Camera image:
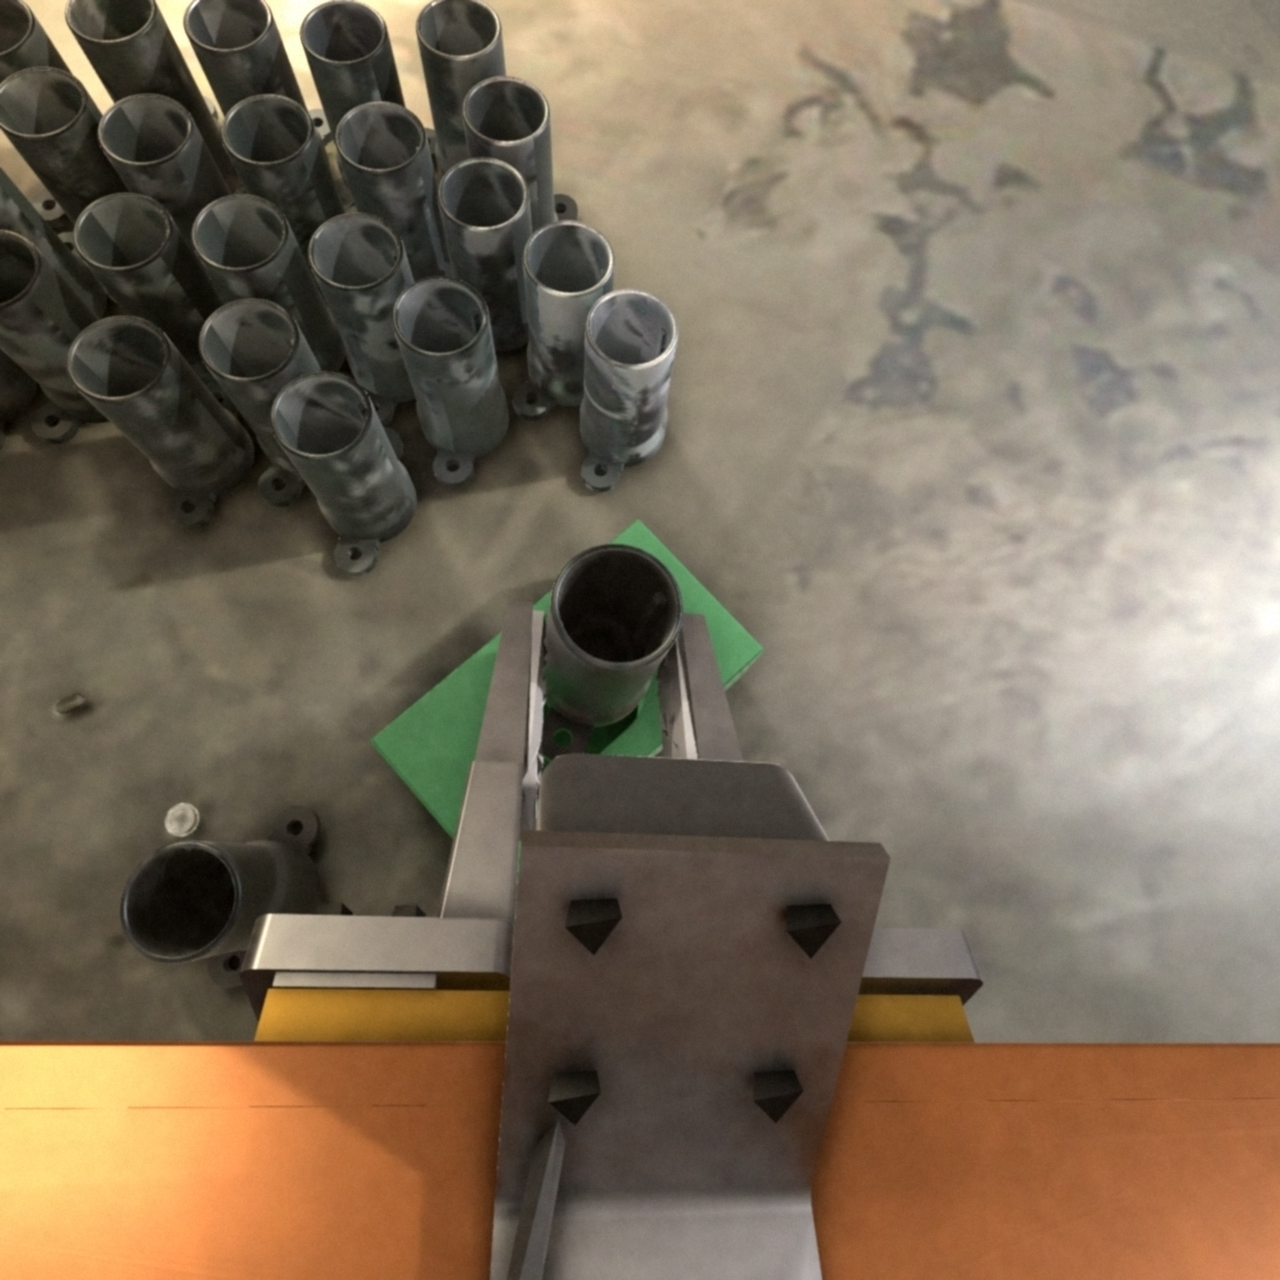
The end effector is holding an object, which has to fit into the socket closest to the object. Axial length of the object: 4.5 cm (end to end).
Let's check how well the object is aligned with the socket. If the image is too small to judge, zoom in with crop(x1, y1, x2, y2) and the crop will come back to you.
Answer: crop(480, 530, 790, 840)
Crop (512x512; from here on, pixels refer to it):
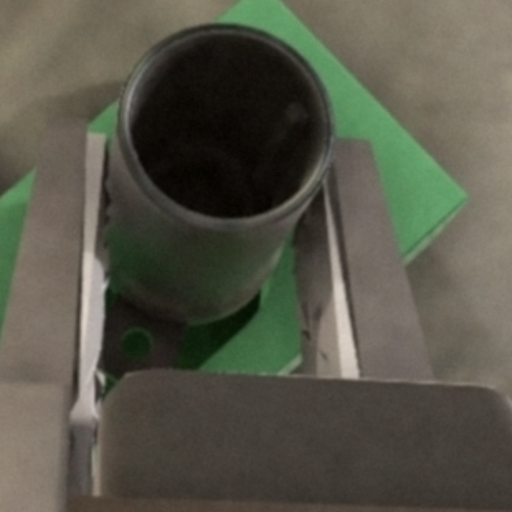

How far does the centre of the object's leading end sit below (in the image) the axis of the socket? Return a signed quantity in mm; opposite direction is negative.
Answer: -0.2

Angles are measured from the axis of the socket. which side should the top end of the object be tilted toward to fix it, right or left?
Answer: left

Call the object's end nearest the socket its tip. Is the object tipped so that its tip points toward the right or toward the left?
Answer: Its tip points toward the left.

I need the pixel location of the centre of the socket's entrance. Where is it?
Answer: (172, 250)

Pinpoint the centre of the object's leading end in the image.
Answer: (184, 232)

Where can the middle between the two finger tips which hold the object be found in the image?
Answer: (202, 186)

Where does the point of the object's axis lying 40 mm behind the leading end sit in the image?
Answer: (222, 138)

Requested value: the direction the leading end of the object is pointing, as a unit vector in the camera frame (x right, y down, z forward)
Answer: [-0.15, 0.27, 0.95]

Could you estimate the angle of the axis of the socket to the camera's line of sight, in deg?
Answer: 12.4 degrees

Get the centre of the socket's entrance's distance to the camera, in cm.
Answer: 18.5 cm

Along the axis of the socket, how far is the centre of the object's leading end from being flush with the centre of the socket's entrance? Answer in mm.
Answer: Unclear when looking along the axis: about 0 to 20 mm. A look from the side would settle it.

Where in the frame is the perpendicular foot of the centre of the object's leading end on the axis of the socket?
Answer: (172, 234)

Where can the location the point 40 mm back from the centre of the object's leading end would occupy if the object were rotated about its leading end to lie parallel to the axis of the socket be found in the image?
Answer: (191, 141)

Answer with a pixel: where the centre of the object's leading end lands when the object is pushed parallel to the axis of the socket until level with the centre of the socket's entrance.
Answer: (183, 249)
